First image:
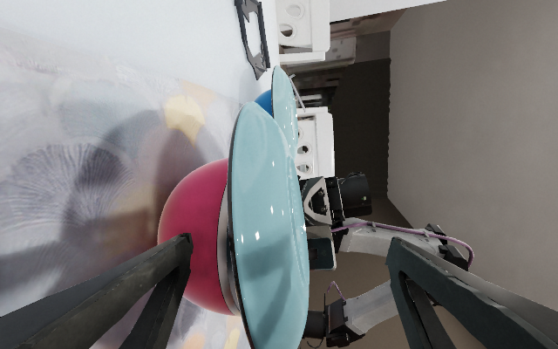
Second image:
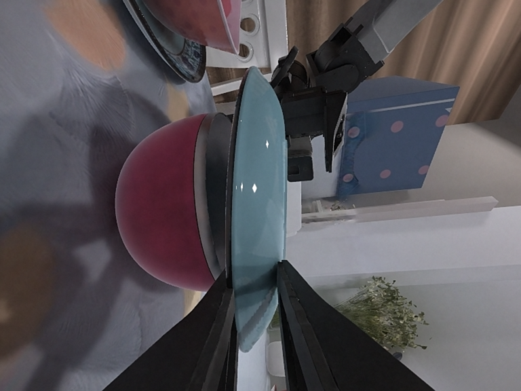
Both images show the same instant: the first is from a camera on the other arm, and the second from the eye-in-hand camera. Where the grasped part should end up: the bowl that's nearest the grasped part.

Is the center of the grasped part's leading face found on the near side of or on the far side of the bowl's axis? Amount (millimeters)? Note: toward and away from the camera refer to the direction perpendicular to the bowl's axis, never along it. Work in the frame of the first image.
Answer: Hard to tell from this view: somewhere between 13.0 mm to the near side and 3.0 mm to the near side. A closer look or another angle would help.
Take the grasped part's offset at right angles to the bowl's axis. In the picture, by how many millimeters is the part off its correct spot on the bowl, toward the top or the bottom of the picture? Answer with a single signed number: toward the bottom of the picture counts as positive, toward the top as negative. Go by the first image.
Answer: -7.1 mm
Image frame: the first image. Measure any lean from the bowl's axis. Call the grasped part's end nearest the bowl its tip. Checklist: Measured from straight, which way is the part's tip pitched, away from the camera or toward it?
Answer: The tip is pitched 2° toward the camera.
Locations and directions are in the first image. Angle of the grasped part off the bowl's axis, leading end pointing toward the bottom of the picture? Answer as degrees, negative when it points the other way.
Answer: +7
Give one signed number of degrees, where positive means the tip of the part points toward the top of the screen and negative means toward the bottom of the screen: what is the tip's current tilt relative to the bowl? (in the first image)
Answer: -7
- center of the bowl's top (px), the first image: (259, 228)
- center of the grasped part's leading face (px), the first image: (274, 219)
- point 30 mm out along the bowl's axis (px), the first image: (295, 229)
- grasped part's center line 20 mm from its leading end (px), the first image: (298, 216)
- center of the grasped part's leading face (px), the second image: (257, 204)
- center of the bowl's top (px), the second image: (237, 199)
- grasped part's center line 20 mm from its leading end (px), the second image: (283, 205)
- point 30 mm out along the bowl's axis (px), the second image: (277, 195)
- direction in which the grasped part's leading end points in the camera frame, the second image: [-0.99, -0.02, 0.11]
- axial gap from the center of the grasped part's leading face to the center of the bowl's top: 13.9 mm
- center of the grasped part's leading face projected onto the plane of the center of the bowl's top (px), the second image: (240, 206)
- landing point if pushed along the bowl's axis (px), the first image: (257, 219)
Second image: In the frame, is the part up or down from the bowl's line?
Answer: It's down from the line in the frame.
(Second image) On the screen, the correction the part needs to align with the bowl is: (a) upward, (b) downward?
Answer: (a) upward
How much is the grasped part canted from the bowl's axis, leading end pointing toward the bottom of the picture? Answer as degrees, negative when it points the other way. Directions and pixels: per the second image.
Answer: -7
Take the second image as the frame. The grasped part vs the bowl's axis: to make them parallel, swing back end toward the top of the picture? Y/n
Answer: yes
